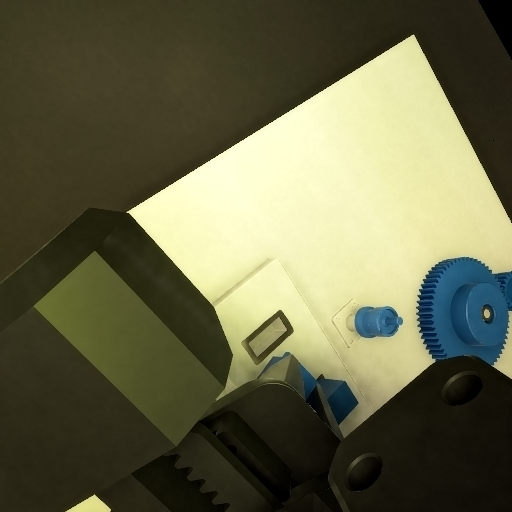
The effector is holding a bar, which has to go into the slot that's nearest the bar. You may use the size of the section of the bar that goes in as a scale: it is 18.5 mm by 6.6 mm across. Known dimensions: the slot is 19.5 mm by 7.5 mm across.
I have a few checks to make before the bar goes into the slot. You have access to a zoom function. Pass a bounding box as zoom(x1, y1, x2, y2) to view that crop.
zoom(120, 230, 350, 460)
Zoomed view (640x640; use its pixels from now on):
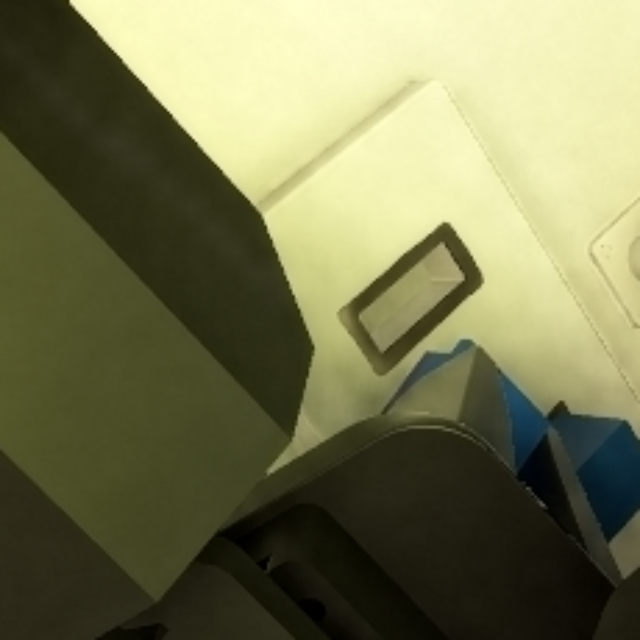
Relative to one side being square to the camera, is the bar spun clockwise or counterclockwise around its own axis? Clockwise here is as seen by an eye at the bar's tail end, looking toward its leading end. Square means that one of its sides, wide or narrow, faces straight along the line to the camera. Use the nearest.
clockwise
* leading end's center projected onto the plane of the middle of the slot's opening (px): (359, 411)
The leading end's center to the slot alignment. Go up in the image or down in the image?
up
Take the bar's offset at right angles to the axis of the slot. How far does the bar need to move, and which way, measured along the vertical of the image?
17.4 mm toward the top
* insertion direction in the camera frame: [-0.50, 0.12, 0.86]
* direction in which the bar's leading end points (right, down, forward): [-0.50, 0.12, 0.86]
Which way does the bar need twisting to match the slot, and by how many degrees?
Clockwise, 11.5°
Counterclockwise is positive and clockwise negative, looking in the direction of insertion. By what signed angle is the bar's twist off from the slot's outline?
+11.5°
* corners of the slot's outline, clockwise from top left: (356, 315), (444, 239), (468, 278), (382, 356)
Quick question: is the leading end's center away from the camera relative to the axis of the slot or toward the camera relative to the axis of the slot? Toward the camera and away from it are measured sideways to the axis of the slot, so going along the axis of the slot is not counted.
toward
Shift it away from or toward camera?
Away
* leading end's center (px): (404, 417)
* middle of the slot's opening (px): (414, 296)
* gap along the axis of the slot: 13.0 mm
